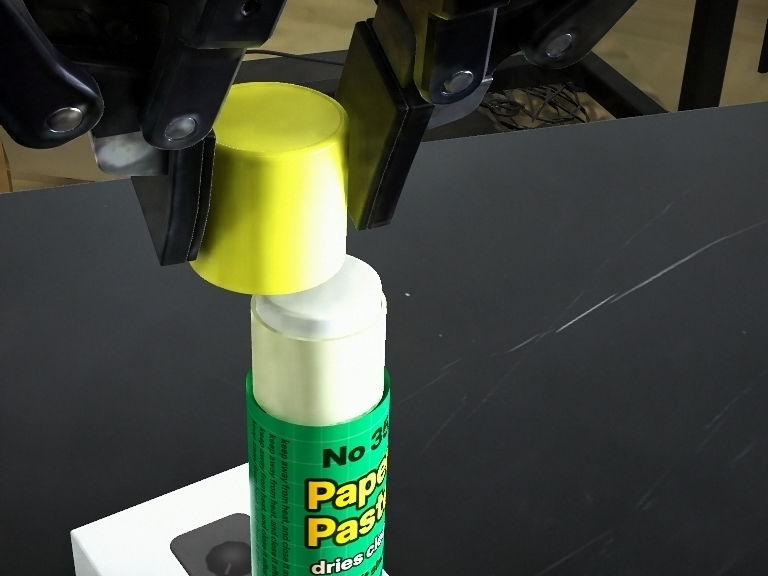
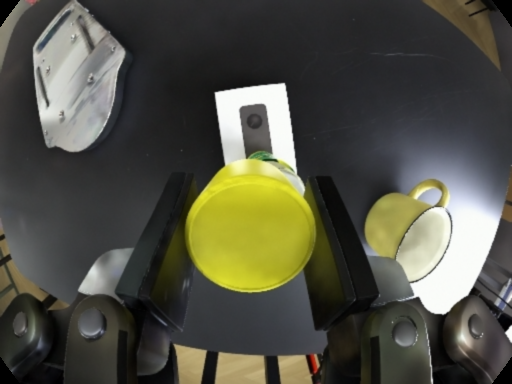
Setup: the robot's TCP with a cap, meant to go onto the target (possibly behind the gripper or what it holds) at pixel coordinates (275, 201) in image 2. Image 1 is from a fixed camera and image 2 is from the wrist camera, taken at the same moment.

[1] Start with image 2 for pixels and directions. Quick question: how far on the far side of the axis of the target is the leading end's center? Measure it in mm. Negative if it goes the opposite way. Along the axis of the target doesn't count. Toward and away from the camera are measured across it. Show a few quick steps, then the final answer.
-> Image 2: leading end at (249, 202), target at (275, 201)
Image 1: leading end at (266, 251), target at (318, 281)
Let g be the gap along the axis, d the offset away from image 2's camera, and s the offset to the right in image 2
s ≈ -9.4 mm
In image 2 it looks -3.1 mm out along the axis: 0.3 g + 0.94 d + 0.18 s = -3.1
In image 1 it looks 5.7 mm out along the axis: 0.84 g - 0.44 d + 0.31 s = 5.7
Solving: g = 8.1 mm, d = -4.1 mm
Final answer: -4.1
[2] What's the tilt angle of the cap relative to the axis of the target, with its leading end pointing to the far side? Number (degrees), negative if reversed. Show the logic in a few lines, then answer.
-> Leading end at (249, 202)
20 mm back along its center line: (250, 226)
If it were straight, that would be at (249, 224)
The difference has a component of 2.1 px to the far side
At about 3.61 px/mm, that's 2.1 / 3.61 = 0.6 mm
Its back end leans asin(0.6 / 20) = 2° that way, so its leading end points to the near side
Final answer: -2
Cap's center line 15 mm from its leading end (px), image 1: (266, 183)
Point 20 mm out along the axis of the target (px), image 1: (319, 192)
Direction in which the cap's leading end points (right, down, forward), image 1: [-0.05, 0.83, 0.56]
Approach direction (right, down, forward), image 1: [-0.03, 0.84, 0.54]
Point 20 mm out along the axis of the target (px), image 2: (283, 220)
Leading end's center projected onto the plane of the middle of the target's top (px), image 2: (249, 196)
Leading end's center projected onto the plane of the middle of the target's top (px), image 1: (267, 286)
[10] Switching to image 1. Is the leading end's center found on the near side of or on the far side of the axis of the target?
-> Near side
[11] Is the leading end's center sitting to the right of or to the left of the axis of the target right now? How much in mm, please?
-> Left, 10.1 mm
